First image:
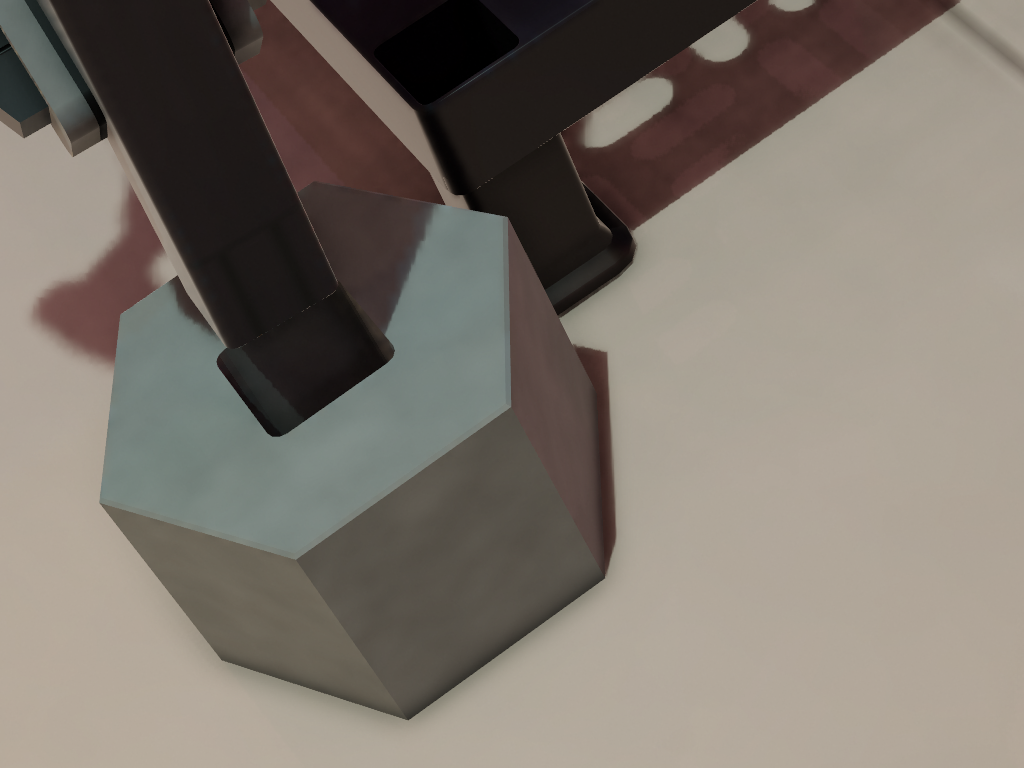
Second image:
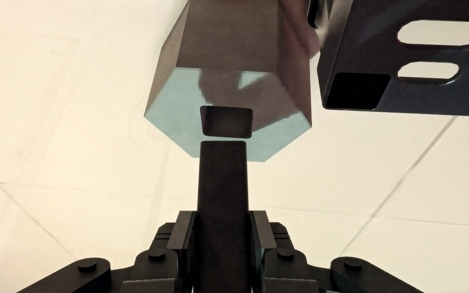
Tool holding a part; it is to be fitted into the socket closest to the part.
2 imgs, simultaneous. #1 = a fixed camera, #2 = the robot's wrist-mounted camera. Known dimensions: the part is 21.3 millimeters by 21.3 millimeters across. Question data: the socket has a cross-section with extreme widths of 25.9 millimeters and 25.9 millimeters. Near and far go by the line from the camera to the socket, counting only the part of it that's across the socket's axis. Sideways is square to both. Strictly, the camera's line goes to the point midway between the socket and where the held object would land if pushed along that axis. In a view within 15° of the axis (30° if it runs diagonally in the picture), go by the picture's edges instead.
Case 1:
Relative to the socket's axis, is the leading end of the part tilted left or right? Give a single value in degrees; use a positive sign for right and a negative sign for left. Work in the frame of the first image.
-5
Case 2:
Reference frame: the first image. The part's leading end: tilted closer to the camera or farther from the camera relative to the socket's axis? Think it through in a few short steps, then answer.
Leading end at [262, 288]
50 mm back along its center line: [149, 57]
If it were straight, that would be at [131, 80]
The difference has a component of 11.8 px farther from the camera
At about 3.95 px/mm, that's 11.8 / 3.95 = 3.0 mm
Its tail end leans asin(3.0 / 50) = 3° that way, so its leading end points closer to the camera
=> closer
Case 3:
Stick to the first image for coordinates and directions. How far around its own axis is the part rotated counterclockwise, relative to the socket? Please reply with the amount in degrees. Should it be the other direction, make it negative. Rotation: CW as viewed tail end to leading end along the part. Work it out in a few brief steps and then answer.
Across its leading end, its midline runs from [206, 321] to [317, 256]
Matched to the socket, that would run from [207, 321] to [316, 256]
So it's rolled about 1° clockwise
=> -1
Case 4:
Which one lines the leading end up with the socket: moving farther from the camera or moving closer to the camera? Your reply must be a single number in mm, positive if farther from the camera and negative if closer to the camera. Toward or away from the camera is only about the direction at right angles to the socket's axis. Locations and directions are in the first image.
+0.1
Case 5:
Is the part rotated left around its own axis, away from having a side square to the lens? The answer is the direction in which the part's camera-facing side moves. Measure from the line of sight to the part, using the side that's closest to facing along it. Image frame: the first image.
no
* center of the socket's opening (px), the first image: [304, 356]
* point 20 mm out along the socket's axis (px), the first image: [257, 282]
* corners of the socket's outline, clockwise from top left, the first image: [211, 358], [333, 273], [400, 353], [274, 442]
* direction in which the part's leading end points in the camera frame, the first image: [0.28, 0.68, 0.67]
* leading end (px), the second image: [223, 153]
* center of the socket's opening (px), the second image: [226, 122]
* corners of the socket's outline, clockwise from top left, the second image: [199, 105], [253, 108], [251, 138], [203, 135]
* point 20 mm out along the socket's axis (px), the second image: [223, 156]
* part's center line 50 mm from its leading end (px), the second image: [222, 255]
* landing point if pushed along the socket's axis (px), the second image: [226, 123]
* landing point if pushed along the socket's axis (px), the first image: [304, 356]
